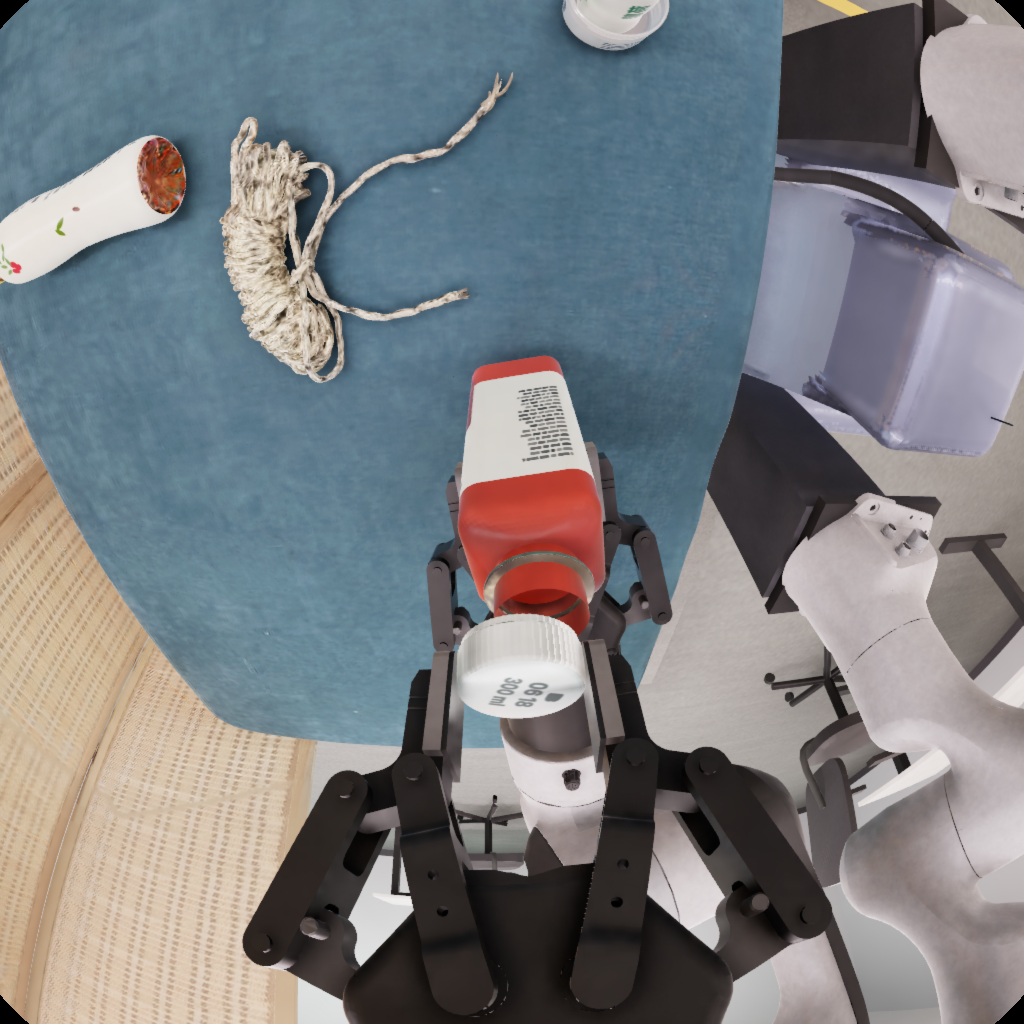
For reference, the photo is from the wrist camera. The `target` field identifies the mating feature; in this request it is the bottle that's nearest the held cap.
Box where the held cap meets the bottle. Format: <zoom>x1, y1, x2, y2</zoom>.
<zoom>340, 460, 620, 740</zoom>
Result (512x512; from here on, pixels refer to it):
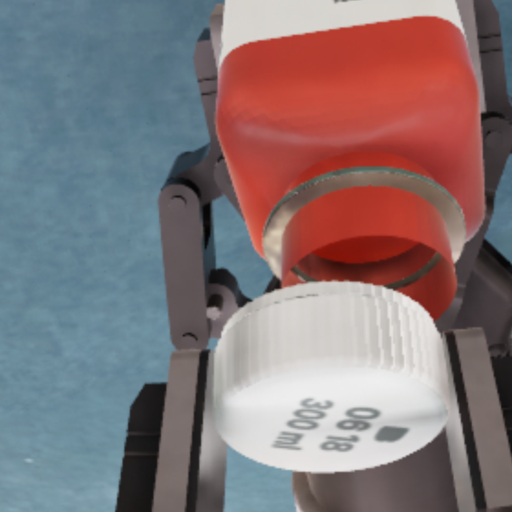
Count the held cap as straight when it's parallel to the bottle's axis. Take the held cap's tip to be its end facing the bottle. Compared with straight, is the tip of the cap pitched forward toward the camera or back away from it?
The tip is pitched forward toward the camera.
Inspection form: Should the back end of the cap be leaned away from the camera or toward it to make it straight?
The back end should be leaned 2° toward the camera.
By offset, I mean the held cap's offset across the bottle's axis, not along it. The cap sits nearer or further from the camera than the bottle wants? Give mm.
Nearer, 7.5 mm.
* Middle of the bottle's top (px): (364, 244)
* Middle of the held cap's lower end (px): (328, 343)
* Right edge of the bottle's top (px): (467, 236)
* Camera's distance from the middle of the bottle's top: 18.6 cm
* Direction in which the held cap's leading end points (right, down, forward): [-0.04, -0.66, 0.75]
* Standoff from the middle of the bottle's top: 29.5 mm
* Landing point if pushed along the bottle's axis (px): (322, 223)
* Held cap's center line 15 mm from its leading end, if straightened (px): (332, 414)
